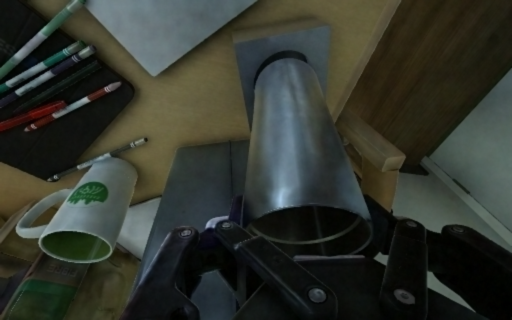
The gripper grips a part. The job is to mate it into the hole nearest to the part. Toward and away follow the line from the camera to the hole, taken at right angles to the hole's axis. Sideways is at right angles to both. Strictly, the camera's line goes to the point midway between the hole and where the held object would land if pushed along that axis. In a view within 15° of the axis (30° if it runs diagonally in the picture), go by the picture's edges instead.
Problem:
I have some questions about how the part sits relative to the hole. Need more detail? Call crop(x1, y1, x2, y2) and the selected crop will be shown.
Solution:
crop(190, 0, 490, 300)
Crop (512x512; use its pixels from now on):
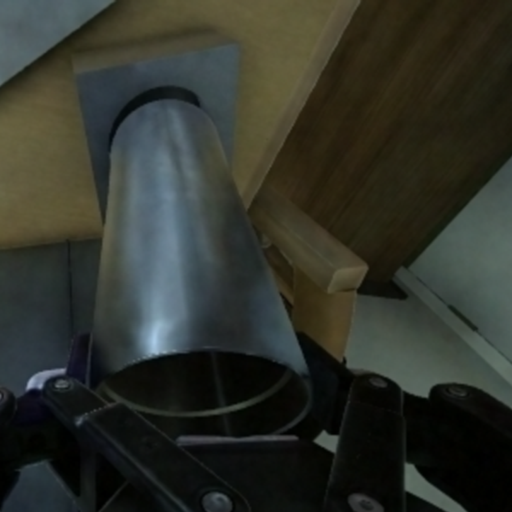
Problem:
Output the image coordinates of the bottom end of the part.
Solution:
[164, 152]
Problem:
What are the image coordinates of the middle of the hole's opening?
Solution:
[162, 144]
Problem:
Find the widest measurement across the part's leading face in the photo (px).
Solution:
107
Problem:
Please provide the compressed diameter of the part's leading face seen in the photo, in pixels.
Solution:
96
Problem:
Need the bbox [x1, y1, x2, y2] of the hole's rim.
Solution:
[108, 86, 215, 193]
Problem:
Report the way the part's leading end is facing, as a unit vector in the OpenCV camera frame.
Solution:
[0.03, -0.71, 0.70]
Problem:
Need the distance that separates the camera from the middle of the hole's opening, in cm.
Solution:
30.1 cm
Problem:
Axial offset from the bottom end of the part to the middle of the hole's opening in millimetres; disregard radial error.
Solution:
Unclear at this size: roughly 0 to 23 mm. A closer look would settle it.
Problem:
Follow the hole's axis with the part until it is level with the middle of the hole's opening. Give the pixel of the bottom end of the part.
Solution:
[159, 144]
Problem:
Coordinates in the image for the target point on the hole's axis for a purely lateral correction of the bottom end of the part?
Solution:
[166, 152]
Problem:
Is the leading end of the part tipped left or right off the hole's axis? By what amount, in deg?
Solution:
10.3° right
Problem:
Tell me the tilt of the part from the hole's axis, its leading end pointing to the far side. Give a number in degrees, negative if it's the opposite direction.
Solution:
0.0
